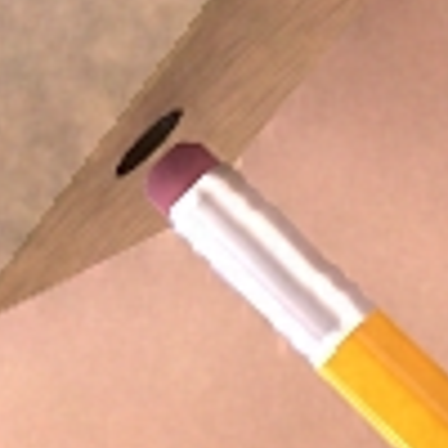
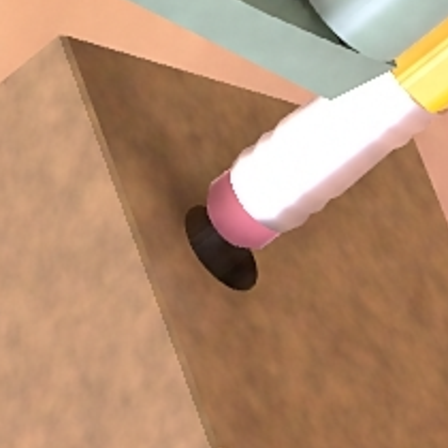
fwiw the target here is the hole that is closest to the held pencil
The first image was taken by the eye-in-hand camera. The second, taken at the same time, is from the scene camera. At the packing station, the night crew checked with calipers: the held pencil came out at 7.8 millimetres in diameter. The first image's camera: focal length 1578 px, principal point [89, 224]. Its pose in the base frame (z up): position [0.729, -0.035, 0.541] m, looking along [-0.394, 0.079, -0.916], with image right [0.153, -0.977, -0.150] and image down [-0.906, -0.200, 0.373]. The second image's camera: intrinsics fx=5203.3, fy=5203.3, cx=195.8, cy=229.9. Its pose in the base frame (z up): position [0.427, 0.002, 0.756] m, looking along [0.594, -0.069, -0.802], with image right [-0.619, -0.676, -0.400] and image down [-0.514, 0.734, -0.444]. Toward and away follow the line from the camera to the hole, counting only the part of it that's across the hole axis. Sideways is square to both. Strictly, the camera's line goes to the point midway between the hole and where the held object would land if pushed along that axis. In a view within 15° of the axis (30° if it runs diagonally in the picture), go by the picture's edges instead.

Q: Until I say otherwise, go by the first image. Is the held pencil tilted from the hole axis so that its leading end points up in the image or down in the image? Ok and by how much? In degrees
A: 0°

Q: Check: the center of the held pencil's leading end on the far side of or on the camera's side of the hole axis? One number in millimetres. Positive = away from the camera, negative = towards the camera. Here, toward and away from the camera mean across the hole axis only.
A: -1.7

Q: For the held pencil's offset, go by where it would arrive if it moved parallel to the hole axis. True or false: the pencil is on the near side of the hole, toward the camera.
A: True

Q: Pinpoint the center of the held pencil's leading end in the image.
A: [164, 161]

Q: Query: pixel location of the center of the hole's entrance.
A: [148, 143]

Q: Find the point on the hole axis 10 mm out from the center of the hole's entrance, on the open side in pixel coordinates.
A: [228, 221]

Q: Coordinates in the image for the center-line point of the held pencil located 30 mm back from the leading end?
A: [417, 406]

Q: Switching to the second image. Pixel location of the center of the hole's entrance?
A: [221, 248]

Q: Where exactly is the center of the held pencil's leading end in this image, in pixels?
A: [228, 222]

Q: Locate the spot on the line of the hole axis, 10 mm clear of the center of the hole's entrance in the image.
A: [305, 183]

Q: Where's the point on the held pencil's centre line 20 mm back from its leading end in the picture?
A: [399, 87]

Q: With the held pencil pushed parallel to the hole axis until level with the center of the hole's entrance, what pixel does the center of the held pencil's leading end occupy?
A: [206, 238]

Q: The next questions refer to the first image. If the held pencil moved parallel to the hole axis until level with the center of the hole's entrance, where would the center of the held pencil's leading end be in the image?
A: [144, 141]

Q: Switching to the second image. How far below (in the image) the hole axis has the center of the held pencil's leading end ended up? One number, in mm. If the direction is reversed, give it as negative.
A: -1.4

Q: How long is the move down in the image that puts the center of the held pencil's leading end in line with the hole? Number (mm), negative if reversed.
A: 1.4

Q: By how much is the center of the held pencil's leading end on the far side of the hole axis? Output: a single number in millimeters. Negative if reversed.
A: -1.0

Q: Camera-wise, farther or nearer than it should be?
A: Nearer
